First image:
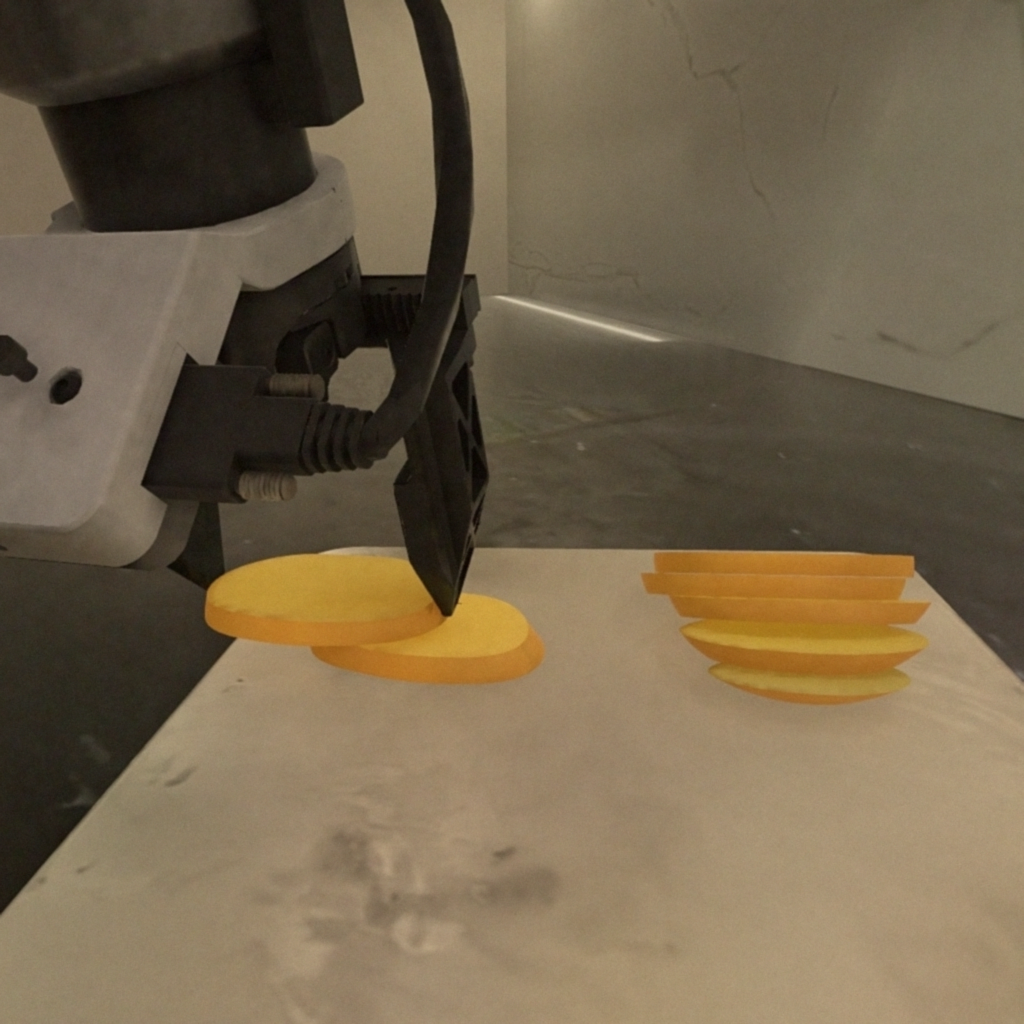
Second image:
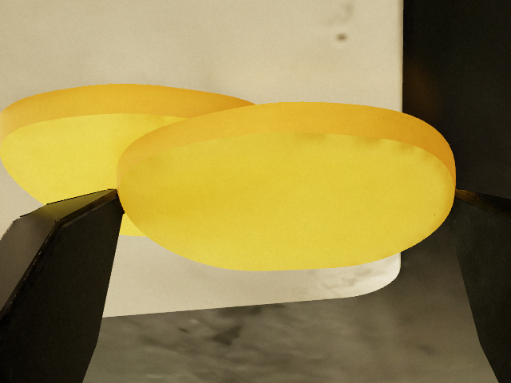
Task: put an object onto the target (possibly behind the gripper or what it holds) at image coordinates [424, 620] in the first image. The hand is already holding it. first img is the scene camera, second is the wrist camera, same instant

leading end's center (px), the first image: (330, 605)
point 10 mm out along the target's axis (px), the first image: (422, 586)
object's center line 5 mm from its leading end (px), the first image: (328, 589)
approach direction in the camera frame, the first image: [0.01, 0.96, 0.29]
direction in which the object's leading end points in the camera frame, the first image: [0.03, 0.95, 0.31]
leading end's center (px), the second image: (284, 191)
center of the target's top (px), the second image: (152, 184)
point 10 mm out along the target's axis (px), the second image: (146, 222)
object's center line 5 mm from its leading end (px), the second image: (285, 210)
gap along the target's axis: 1.1 mm
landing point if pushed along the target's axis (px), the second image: (284, 187)
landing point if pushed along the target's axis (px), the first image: (330, 608)

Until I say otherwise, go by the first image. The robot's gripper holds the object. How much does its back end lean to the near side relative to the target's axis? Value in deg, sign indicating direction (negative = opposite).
+1.1

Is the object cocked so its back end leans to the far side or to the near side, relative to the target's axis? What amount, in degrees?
near side, 1.1°

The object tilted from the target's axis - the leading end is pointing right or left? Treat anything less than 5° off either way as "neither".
neither

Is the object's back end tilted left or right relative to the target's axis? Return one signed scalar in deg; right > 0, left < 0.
-1.3

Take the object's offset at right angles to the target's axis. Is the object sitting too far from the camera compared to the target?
Yes

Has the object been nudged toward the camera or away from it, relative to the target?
Away from it

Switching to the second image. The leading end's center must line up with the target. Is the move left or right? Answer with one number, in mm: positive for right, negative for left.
-29.0
